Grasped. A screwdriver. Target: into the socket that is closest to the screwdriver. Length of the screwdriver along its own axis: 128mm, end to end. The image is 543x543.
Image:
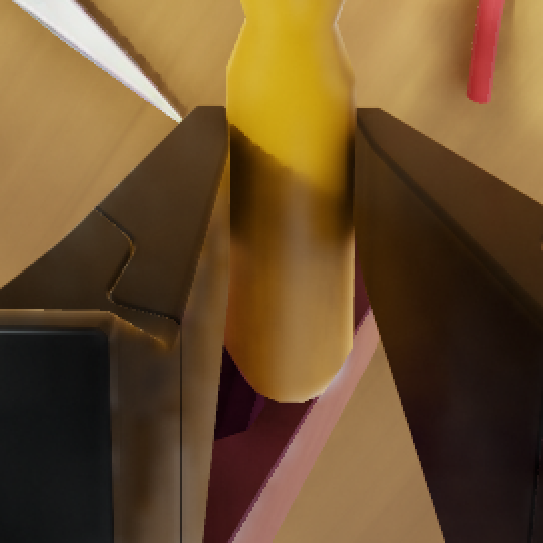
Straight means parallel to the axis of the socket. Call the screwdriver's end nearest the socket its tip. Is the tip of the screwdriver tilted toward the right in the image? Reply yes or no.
yes

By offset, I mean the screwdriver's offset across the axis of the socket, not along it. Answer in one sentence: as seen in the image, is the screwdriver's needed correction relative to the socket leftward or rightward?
Its needed correction is leftward.

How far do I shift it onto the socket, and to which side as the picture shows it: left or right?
11.1 mm to the left

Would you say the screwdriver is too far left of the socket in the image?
No
